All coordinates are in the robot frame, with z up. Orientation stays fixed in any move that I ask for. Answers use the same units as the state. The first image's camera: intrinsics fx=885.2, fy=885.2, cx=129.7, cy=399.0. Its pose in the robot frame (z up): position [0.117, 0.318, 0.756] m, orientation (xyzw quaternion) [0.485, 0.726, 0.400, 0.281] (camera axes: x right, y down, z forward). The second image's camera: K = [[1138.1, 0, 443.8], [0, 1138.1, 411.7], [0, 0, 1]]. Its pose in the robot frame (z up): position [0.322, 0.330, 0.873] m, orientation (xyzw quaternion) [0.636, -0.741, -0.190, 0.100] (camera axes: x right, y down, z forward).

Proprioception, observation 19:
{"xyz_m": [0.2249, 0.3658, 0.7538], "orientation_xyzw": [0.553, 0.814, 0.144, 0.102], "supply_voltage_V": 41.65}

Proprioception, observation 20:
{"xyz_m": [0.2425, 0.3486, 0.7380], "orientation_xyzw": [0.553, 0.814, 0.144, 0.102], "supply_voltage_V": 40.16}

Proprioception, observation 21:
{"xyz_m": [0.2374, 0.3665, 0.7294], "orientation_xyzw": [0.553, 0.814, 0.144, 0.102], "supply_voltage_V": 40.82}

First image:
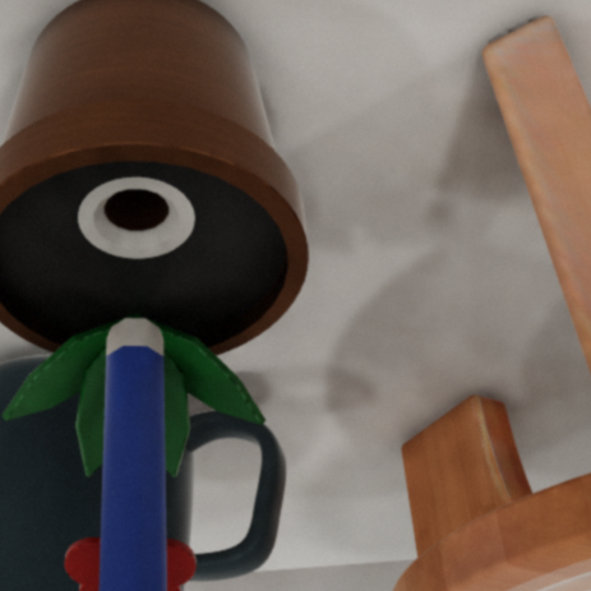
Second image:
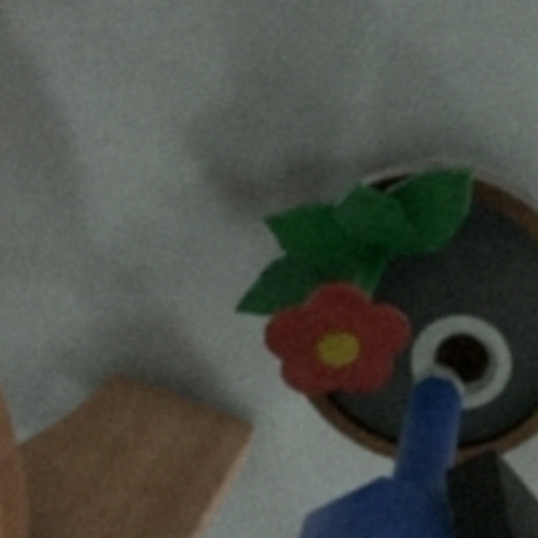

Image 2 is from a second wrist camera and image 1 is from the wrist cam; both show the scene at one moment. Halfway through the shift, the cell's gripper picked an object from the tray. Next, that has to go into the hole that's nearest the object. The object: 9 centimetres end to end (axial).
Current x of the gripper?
0.2374 m

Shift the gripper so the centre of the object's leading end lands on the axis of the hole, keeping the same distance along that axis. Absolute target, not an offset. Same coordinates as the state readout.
[0.2329, 0.3645, 0.7294]

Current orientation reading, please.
[0.553, 0.814, 0.144, 0.102]
